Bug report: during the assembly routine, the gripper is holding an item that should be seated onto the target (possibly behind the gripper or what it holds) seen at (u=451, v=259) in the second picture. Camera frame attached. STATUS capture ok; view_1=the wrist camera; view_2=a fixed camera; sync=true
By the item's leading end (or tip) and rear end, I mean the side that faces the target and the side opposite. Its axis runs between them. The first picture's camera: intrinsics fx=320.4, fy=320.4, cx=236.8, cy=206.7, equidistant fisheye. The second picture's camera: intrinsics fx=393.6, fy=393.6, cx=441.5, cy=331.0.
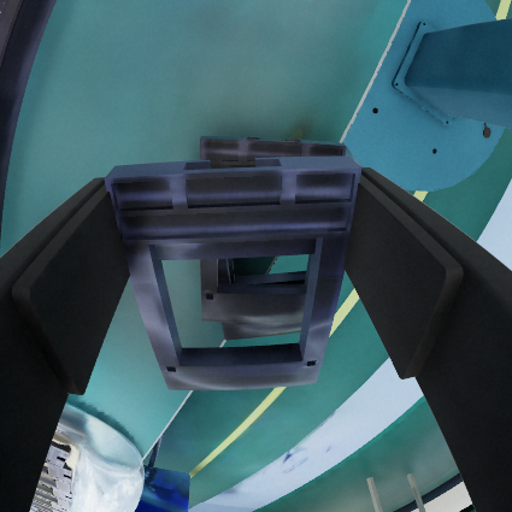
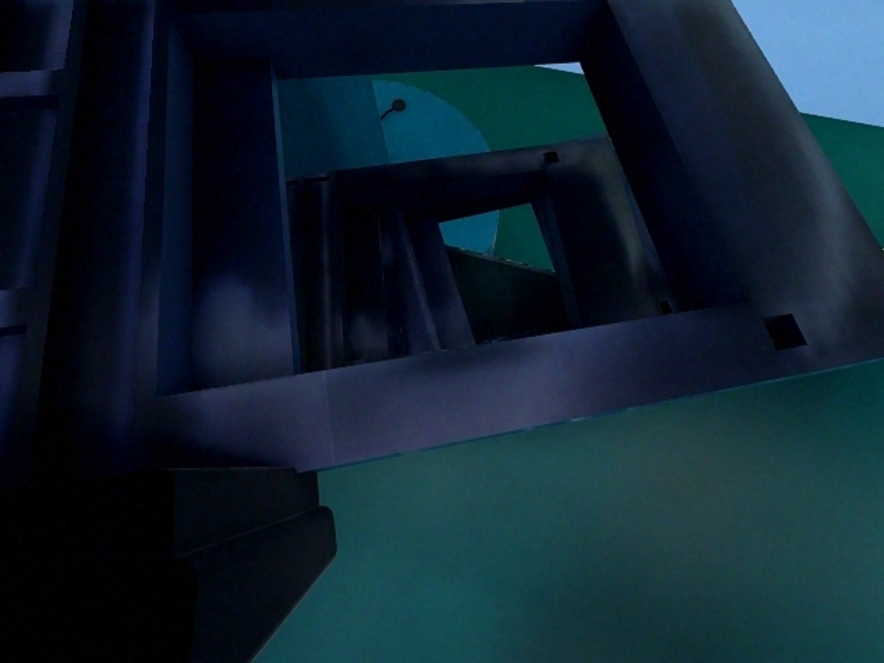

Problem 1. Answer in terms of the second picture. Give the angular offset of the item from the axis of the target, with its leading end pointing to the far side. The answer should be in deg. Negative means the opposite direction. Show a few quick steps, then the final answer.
Leading end at [432, 200]
10 mm back along its center line: [439, 126]
If it were straight, that would be at [425, 129]
The difference has a component of 2.3 px to the far side
At about 9.18 px/mm, that's 2.3 / 9.18 = 0.3 mm
Its rear end leans asin(0.3 / 10) = 2° that way, so its leading end points to the near side
=> -2
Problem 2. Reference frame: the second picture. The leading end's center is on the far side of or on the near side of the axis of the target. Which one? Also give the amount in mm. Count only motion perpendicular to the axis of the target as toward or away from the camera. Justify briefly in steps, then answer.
The second picture: leading end at [432, 200], target at [451, 259]
The first picture: leading end at [238, 296], target at [267, 244]
Let g be the gap along the axis, d the offset away from the second picture's camera, and s the offset to the right in the second picture
s ≈ -2.2 mm
In the second picture it looks 6.5 mm out along the axis: 0.46 g + 0.89 d + 0.03 s = 6.5
In the first picture it looks -10.9 mm across the axis (right is positive): 0.95 d - 0.32 s = -10.9
Solving: g = 37.9 mm, d = -12.2 mm
=> near side, 12.2 mm
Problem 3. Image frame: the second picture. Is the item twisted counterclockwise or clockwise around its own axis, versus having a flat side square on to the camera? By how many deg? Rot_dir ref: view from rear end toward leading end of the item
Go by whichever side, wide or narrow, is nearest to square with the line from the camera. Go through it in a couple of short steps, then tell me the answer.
Across its leading end, its midline runs from [26, 243] to [744, 167]
Square to the camera, that would run from [54, 155] to [772, 240]
So it's rolled about 15° counterclockwise
=> counterclockwise, 15°
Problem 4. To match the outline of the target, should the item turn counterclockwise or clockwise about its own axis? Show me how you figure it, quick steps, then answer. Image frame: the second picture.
Across its leading end, its midline runs from [26, 243] to [744, 167]
Matched to the target, that would run from [31, 217] to [753, 186]
So it's rolled about 4° counterclockwise
=> clockwise
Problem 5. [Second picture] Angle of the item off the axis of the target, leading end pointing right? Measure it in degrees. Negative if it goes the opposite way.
-7
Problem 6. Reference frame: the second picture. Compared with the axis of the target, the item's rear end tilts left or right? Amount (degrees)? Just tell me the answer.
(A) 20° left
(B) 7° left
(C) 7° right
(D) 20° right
C
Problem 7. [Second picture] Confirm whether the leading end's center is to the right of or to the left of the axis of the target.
left
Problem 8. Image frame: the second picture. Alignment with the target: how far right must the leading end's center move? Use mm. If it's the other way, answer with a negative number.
2.2
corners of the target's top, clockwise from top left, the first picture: [198, 137], [347, 145], [316, 321], [201, 321]
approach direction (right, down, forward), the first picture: [-0.01, -0.36, 0.93]
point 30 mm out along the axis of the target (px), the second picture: [447, 156]
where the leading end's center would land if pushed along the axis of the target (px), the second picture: [443, 314]
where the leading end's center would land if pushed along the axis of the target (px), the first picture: [236, 236]
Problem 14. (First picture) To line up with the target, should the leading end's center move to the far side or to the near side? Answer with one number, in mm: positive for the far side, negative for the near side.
5.0
